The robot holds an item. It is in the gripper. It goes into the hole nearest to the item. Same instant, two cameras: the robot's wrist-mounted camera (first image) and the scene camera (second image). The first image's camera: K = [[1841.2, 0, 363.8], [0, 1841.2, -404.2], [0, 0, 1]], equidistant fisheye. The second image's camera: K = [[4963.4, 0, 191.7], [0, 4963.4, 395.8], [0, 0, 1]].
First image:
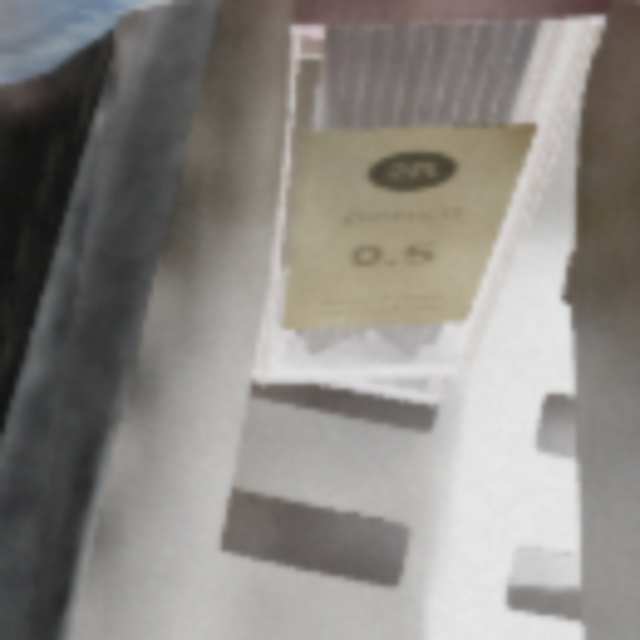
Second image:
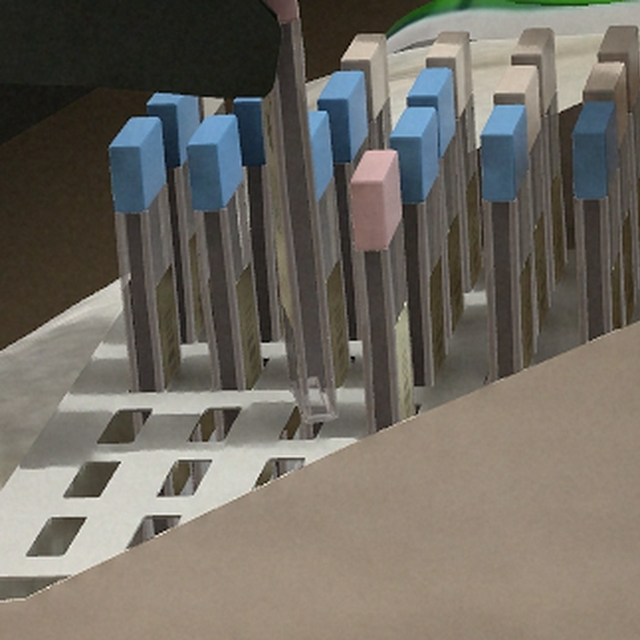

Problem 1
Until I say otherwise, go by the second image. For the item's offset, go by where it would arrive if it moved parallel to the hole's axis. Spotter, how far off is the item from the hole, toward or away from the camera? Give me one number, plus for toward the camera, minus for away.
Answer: +2 mm
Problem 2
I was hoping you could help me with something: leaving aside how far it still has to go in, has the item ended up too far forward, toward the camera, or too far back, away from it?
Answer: forward
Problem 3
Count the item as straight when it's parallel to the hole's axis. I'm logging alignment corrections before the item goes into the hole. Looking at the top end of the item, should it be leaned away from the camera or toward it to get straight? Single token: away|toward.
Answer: away
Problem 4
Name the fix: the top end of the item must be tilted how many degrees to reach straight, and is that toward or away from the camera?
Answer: 3 degrees away from the camera
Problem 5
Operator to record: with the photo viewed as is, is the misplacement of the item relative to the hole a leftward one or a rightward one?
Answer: Rightward
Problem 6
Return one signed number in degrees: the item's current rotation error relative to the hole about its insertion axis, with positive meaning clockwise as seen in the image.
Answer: -16
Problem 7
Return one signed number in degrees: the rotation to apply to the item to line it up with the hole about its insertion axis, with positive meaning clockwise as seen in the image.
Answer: 16
